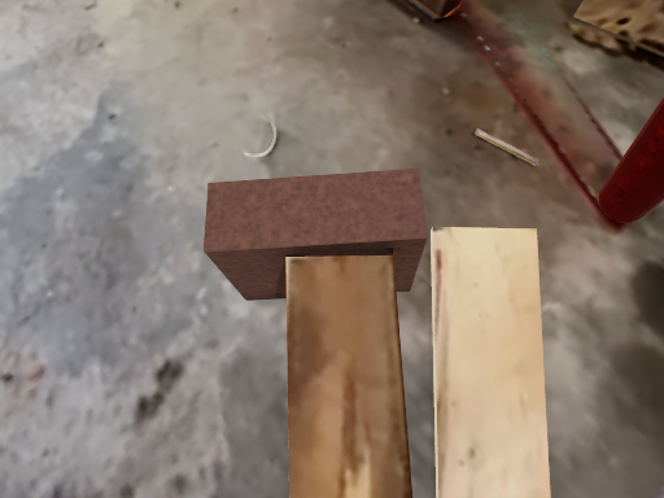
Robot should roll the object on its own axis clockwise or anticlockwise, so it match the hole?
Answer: anticlockwise
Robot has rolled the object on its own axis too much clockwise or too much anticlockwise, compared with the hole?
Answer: clockwise
